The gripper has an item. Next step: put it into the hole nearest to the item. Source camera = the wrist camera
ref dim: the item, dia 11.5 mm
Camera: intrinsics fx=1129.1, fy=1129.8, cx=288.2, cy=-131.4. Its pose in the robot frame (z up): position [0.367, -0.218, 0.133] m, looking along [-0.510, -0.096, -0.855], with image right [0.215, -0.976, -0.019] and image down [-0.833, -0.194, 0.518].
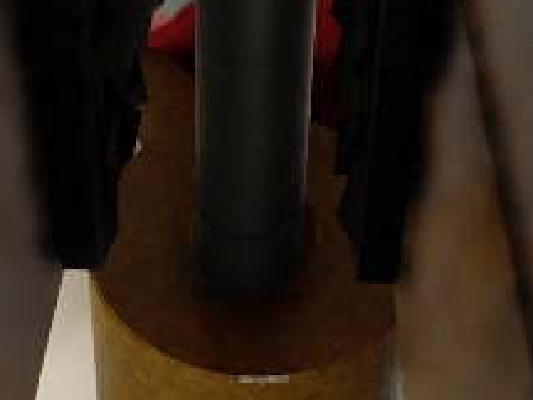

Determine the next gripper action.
Shift the item 4.6 mm farther from the camera. Then guide it straight in.

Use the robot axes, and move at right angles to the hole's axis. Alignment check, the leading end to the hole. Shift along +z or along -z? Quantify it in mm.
-z, 4.6 mm

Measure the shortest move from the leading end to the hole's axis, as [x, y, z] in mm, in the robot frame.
[0.1, -0.6, -4.6]

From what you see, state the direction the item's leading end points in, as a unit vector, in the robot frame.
[-0.98, -0.18, -0.02]
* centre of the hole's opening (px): [255, 229]
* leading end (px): [249, 255]
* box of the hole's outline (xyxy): [190, 180, 320, 283]
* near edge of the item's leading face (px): [247, 299]
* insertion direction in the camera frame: [-0.05, 0.85, 0.52]
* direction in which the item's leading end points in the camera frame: [-0.04, 0.84, 0.54]
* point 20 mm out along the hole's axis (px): [261, 99]
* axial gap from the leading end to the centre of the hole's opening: 1.1 mm
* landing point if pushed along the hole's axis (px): [248, 261]
